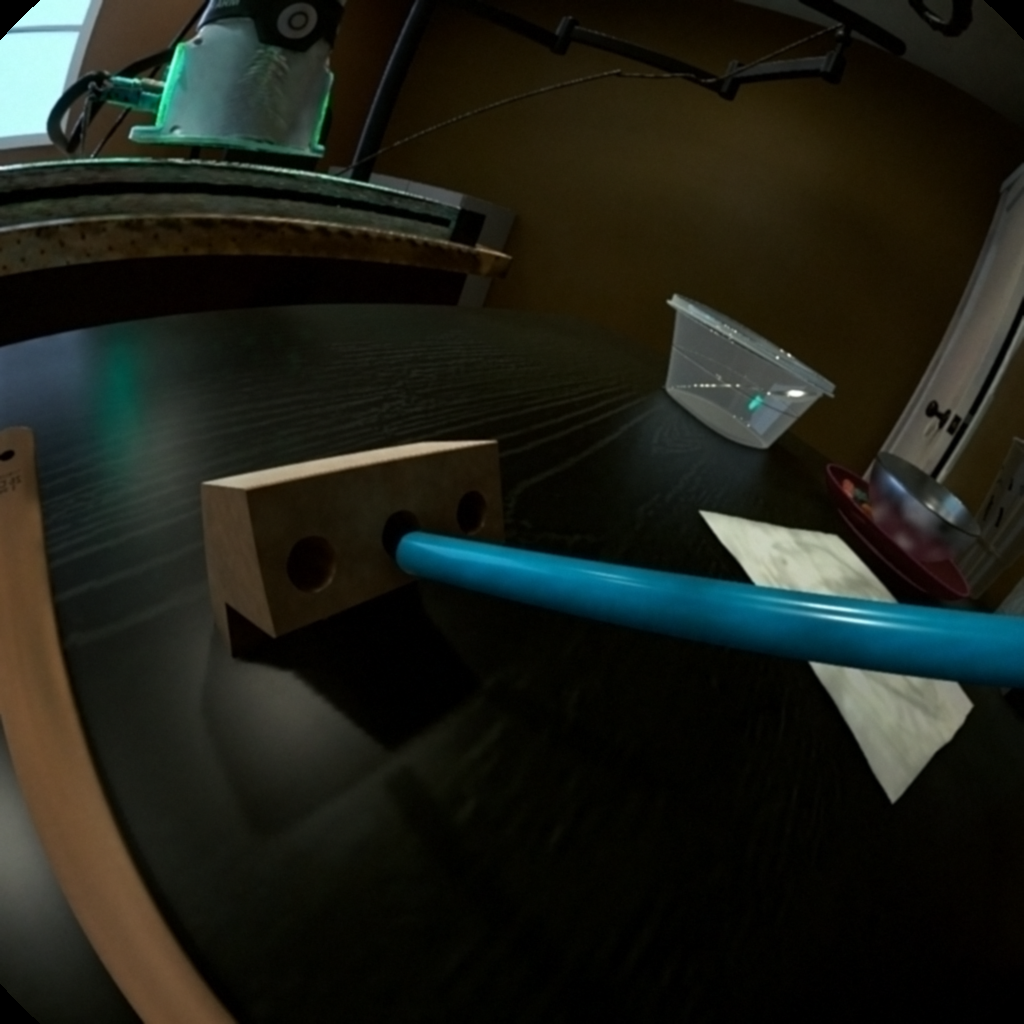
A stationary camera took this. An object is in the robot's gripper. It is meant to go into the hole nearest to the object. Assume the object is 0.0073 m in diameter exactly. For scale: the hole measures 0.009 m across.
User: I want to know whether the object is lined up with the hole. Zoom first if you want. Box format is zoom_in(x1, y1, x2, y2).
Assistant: zoom_in(350, 460, 560, 670)
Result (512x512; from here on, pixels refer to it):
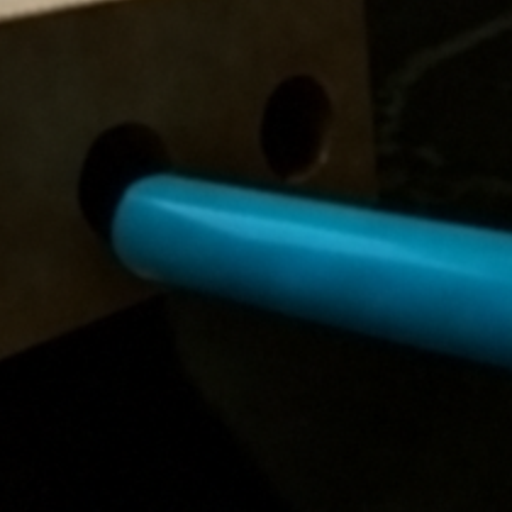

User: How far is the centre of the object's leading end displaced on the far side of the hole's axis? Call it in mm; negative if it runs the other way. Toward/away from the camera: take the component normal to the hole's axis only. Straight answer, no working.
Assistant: 0.5

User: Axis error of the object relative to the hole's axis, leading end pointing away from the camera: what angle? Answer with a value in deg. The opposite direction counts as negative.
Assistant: 0

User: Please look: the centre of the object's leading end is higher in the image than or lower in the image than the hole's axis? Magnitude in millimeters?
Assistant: Lower, 2.6 mm

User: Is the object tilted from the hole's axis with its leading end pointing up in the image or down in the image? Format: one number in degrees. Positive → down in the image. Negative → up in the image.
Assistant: 0

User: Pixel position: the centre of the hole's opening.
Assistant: (128, 183)

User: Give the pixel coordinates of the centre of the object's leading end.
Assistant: (145, 224)

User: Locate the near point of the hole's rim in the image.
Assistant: (79, 173)

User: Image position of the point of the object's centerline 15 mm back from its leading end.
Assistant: (298, 257)

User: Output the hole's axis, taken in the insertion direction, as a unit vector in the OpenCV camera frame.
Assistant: [-0.79, -0.08, 0.61]

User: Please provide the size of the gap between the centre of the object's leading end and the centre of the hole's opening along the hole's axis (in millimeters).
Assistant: 2.1 mm

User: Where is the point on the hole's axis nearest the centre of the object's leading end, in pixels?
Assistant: (147, 187)

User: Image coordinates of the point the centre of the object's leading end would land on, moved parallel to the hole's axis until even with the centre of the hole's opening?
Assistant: (126, 220)
